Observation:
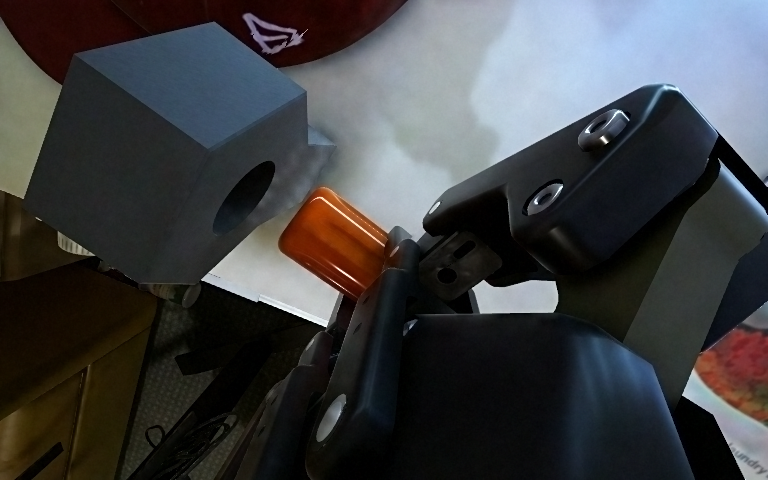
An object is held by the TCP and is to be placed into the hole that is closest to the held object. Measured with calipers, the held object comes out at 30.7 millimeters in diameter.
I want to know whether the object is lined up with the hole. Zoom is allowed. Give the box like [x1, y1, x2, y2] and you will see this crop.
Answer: [180, 50, 430, 300]
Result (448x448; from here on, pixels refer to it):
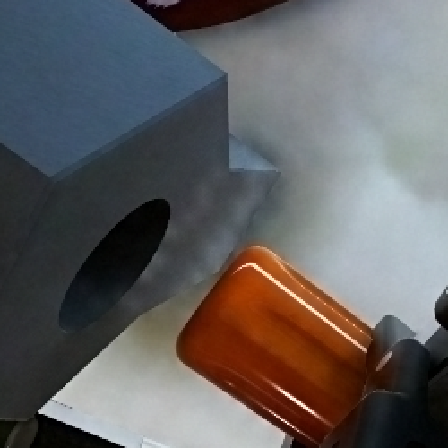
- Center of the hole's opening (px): (118, 266)
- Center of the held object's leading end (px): (210, 294)
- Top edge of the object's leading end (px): (249, 242)
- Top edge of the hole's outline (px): (168, 202)
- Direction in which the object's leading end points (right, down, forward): [-0.78, -0.59, -0.21]
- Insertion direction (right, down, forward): [-0.81, -0.58, -0.09]
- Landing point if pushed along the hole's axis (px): (148, 250)

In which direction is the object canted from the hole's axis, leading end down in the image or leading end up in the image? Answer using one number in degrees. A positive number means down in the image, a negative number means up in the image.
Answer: 0

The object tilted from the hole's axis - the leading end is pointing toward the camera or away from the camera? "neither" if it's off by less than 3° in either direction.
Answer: Toward

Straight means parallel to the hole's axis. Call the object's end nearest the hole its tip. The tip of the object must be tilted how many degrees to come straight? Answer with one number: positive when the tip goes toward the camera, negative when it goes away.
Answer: -7°

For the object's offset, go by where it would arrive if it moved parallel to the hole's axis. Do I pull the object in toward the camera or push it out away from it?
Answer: Pull it in toward the camera, 9.1 mm.

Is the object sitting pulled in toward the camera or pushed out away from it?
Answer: Pushed out away from the camera, 9.1 mm.
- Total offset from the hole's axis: 11.0 mm
